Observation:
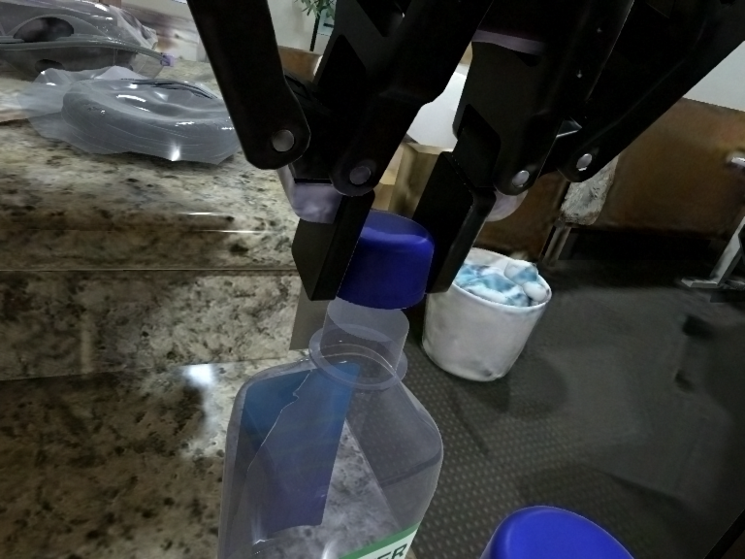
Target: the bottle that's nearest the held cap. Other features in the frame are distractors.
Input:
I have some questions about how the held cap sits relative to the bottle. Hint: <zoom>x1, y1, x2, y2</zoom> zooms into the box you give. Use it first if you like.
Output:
<zoom>260, 180, 470, 390</zoom>
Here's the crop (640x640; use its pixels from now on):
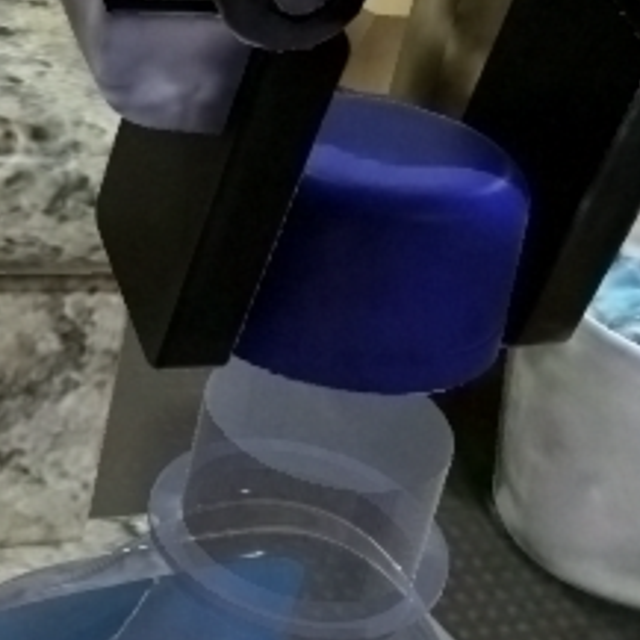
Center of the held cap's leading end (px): [341, 317]
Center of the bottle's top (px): [331, 414]
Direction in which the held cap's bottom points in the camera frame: [-0.17, 0.88, 0.43]
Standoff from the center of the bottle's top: 11.8 mm
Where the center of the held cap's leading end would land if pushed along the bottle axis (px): [314, 418]
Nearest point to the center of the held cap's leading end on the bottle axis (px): [358, 314]

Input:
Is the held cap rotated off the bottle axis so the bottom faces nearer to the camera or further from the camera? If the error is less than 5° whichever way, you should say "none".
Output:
none

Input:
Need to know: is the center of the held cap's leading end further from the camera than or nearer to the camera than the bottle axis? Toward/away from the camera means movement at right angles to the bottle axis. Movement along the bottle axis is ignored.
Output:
Nearer

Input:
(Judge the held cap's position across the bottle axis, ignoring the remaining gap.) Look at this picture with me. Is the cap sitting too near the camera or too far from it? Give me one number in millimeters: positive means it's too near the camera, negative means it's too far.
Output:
+1.5 mm

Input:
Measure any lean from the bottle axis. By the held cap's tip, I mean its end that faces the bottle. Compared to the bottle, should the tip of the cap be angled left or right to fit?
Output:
Left.

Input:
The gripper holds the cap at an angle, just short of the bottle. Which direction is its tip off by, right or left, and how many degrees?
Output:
Right, 3 degrees
